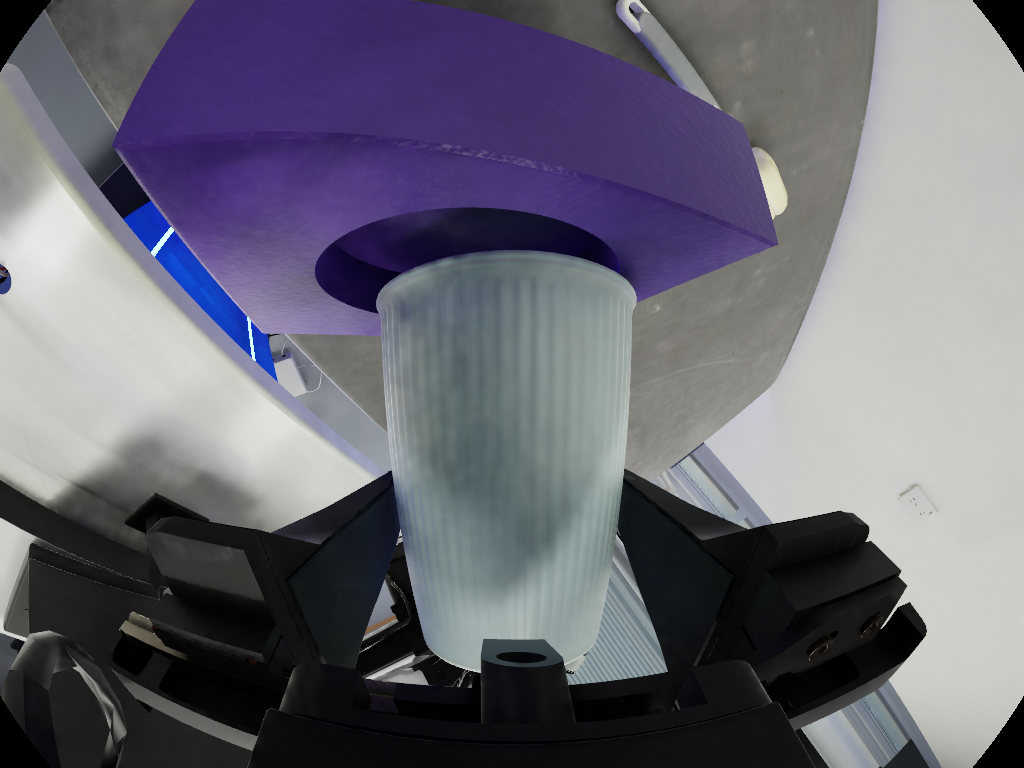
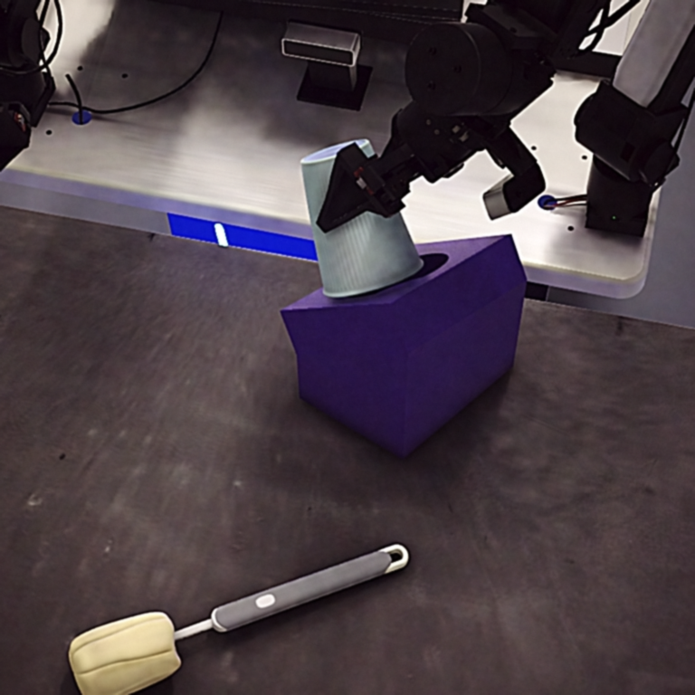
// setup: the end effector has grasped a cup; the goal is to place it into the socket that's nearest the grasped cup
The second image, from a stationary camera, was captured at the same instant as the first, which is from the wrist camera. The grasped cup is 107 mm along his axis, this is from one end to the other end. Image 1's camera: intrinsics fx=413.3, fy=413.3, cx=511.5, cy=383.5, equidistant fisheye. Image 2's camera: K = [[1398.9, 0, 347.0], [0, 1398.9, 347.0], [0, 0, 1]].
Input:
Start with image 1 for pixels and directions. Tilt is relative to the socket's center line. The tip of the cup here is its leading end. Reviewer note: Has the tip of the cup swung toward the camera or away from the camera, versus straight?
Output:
The tip has swung 3° away from the camera.

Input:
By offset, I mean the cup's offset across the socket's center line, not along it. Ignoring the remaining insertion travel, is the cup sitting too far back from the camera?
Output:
Yes.

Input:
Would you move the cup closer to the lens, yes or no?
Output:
Yes

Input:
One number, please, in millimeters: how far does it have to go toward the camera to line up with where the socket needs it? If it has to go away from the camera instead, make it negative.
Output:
+13 mm

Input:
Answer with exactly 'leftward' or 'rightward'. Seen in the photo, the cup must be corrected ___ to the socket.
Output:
leftward

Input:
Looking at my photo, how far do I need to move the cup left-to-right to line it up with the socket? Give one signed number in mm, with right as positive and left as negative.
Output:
-12 mm

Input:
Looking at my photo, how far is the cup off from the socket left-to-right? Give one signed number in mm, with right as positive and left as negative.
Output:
+12 mm
